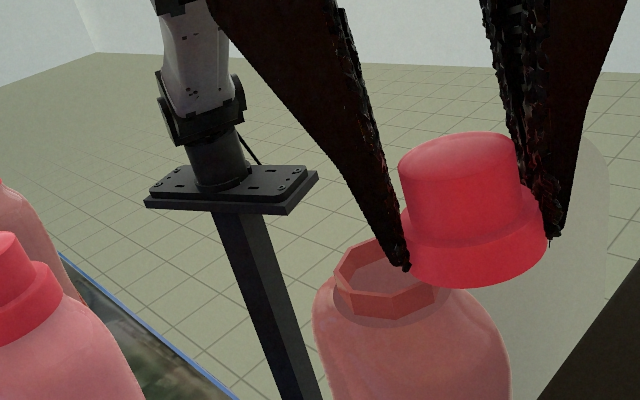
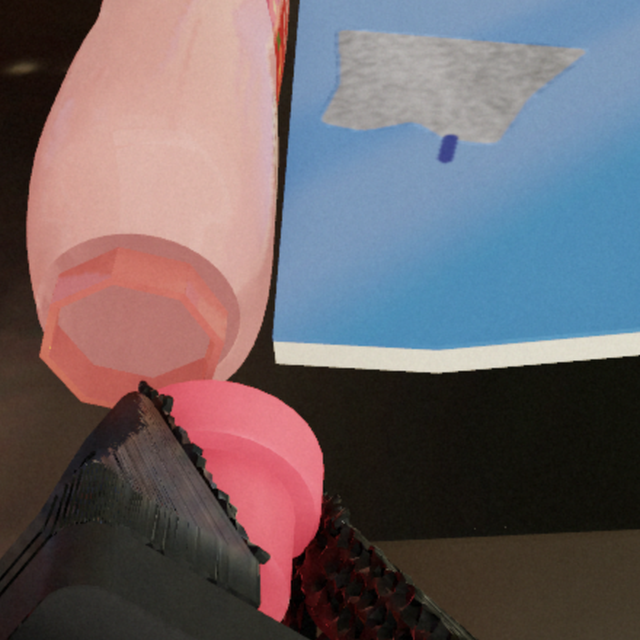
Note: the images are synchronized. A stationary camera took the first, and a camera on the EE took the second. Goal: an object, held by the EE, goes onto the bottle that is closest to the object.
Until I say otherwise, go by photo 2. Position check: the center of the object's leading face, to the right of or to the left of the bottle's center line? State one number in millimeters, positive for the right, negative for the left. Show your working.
Leading end at (215, 464), bottle at (130, 351)
Gap along the axis ≈ 5.9 mm
Pushed straight on, it lands at (218, 437)
Its miss has a component of 101.4 px to the right
Scale that way ≈ 5.97 px/mm
Offset = 101.4 / 5.97 = 17.0 mm
Answer: 17.0
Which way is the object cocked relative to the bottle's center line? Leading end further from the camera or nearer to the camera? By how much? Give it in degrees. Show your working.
Leading end at (215, 464)
10 mm back along its center line: (208, 508)
If it were straight, that would be at (209, 512)
The difference has a component of 3.5 px nearer to the camera
At about 4.06 px/mm, that's 3.5 / 4.06 = 0.9 mm
Its back end leans asin(0.9 / 10) = 5° that way, so its leading end points further from the camera
Answer: 5° further
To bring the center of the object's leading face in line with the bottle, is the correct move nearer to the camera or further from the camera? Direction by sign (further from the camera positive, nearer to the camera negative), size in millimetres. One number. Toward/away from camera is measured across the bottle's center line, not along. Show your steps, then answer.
Photo 2: leading end at (215, 464), bottle at (130, 351)
Photo 1: leading end at (472, 245), bottle at (386, 262)
Let g be the gap along the axis, d the offset away from photo 2's camera, and s the offset to the right in photo 2
s ≈ 17.0 mm
In photo 2 it looks 15.5 mm out along the axis: 0.7 g + 0.71 d - 0.05 s = 15.5
In photo 1 it looks 0.0 mm out along the axis: 0.81 g - 0.53 d + 0.25 s = 0.0
Solving: g = 6.0 mm, d = 17.1 mm
Answer: -17.1
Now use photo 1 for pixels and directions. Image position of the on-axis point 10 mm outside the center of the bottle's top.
(380, 233)
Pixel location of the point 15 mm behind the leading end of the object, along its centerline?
(462, 195)
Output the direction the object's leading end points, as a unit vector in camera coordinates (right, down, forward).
[0.29, 0.87, 0.40]
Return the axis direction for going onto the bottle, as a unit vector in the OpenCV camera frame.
[0.23, 0.85, 0.47]
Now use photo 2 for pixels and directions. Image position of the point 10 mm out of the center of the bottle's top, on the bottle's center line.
(120, 395)
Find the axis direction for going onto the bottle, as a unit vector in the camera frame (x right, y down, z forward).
[0.05, -0.57, 0.82]
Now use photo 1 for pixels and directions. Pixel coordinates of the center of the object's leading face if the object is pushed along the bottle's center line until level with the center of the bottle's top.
(474, 263)
